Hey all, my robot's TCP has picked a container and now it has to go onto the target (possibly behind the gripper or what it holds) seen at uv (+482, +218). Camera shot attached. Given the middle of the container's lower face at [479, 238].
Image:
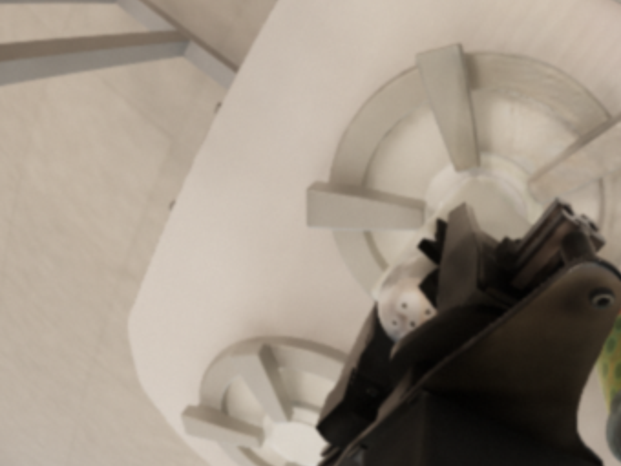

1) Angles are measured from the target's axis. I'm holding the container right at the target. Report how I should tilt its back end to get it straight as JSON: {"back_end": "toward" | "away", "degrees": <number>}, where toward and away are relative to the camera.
{"back_end": "away", "degrees": 6}
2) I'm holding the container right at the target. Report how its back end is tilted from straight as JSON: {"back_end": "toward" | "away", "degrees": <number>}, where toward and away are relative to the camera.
{"back_end": "toward", "degrees": 6}
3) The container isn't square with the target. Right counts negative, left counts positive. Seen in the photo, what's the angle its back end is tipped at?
12°
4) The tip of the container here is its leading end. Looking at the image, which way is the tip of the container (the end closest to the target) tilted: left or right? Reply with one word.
right
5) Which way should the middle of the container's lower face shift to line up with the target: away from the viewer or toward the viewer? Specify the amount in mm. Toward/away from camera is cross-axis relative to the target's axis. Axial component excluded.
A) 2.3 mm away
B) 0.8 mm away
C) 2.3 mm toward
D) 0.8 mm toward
C
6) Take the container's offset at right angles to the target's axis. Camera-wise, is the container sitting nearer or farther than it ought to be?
farther
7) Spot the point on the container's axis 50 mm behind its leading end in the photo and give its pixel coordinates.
[440, 286]
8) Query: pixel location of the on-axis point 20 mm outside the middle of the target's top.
[481, 238]
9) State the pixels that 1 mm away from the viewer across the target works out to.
2.3
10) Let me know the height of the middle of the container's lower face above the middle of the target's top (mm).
14.8 mm
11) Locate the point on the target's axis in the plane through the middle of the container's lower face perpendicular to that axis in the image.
[481, 232]
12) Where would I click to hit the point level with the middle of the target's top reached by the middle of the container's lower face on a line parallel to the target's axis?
[480, 223]
